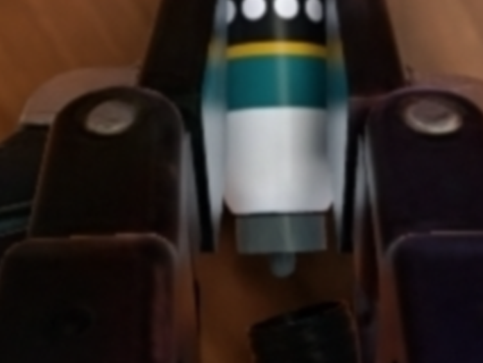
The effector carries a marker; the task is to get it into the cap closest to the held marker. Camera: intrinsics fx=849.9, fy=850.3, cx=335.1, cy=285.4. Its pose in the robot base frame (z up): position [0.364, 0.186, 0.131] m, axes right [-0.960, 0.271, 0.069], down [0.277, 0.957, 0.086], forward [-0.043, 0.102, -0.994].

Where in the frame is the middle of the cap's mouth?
x=295, y=315
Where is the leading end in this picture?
x=282, y=276
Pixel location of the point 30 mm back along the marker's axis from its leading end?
x=274, y=65
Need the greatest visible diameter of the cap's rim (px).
97 px
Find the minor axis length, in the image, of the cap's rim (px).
12 px
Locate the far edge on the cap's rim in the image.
x=294, y=310
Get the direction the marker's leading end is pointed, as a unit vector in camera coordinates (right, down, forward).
[0.04, 1.00, 0.07]
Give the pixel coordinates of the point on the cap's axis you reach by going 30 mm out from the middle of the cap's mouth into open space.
x=237, y=113
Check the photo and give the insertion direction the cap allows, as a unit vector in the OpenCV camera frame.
[0.27, 0.96, 0.10]
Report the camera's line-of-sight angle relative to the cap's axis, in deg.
83.1 degrees
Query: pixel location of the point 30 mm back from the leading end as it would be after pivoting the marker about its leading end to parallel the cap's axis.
x=223, y=72
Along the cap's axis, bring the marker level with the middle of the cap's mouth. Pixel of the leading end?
x=294, y=316
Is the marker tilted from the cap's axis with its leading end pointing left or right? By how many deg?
Left, 13.8 degrees
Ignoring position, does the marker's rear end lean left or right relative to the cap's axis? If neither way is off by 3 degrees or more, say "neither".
Right
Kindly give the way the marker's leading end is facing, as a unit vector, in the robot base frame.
[0.24, 0.97, 0.02]
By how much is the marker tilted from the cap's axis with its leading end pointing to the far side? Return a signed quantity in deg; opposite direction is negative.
-0.8
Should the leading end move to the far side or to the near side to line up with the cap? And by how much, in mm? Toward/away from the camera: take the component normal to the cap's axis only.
Hard to tell from this view: somewhere between 6.0 mm to the near side and 6.0 mm to the far side. I'd look again from closer, or from another side.
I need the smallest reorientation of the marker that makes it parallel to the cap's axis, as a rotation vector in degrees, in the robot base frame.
[-1, 0, 14]
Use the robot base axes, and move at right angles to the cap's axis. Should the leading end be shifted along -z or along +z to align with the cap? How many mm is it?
Unclear from this view: somewhere between 7.0 mm -z and 5.0 mm +z. I'd look again from closer, or from another side.
